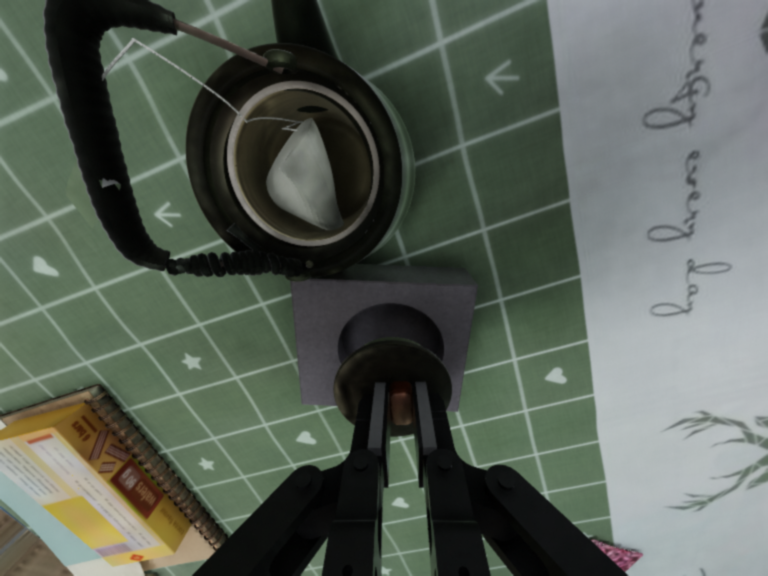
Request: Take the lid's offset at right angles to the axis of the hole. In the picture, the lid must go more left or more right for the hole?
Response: More left

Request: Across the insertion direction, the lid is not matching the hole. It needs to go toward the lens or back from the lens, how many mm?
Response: Toward the lens, 7.8 mm.
